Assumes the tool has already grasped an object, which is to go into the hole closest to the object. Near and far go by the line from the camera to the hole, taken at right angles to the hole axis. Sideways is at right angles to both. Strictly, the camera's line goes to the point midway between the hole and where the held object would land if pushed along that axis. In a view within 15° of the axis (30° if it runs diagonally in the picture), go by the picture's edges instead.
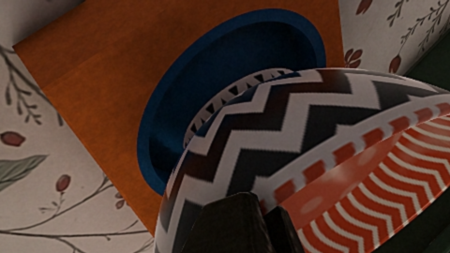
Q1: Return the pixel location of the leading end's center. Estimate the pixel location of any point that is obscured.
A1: (243, 118)

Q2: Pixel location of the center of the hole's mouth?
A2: (239, 114)

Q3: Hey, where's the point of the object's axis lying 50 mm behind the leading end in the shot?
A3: (325, 234)

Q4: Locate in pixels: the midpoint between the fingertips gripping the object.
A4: (245, 205)

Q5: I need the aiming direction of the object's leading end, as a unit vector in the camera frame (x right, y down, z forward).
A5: [-0.49, -0.74, 0.46]

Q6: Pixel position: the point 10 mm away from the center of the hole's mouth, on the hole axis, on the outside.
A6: (255, 129)

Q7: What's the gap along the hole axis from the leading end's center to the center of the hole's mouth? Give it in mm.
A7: 6.7 mm

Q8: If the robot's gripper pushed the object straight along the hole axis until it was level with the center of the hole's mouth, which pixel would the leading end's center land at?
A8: (233, 108)

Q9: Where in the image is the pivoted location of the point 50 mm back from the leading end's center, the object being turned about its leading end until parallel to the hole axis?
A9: (340, 210)

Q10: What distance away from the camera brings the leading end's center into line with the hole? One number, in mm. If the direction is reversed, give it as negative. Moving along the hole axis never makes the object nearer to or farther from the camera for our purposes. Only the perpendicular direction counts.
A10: 5.1

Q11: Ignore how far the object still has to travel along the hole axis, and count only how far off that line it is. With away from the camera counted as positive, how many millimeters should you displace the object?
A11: 5.1 mm

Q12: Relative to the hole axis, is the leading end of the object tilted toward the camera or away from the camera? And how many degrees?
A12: toward, 9°

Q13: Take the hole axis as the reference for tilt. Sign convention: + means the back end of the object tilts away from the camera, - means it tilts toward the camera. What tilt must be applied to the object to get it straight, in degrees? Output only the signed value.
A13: -9

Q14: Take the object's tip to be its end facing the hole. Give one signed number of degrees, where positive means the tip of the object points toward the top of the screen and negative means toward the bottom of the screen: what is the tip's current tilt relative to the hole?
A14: 10
